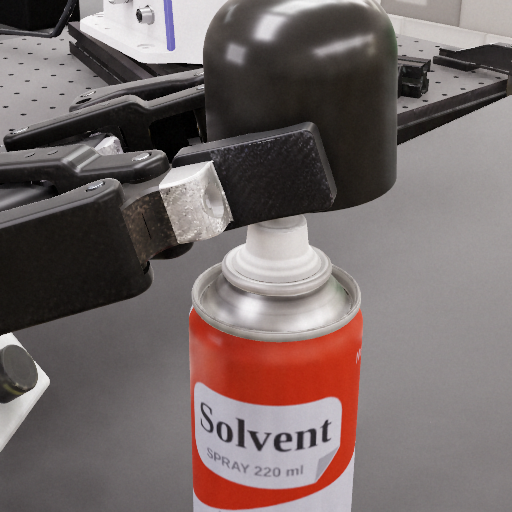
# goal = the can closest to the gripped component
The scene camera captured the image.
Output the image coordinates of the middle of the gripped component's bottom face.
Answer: (302, 176)

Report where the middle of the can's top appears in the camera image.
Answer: (277, 218)

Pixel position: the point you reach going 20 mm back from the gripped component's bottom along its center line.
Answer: (301, 108)

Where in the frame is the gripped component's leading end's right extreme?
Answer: (396, 174)

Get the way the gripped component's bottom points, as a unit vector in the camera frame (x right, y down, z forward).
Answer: [0.04, 0.90, 0.44]

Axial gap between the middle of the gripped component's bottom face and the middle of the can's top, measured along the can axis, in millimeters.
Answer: 12 mm

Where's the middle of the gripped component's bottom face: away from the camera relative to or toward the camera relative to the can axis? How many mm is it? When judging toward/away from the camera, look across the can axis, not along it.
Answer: 2 mm away

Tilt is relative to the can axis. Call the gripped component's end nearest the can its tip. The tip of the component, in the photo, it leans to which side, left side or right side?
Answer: right

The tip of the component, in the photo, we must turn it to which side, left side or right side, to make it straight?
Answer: left

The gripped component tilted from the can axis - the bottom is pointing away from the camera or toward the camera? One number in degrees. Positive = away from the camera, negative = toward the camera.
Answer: -0.6

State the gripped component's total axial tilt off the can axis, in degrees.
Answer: 3.0
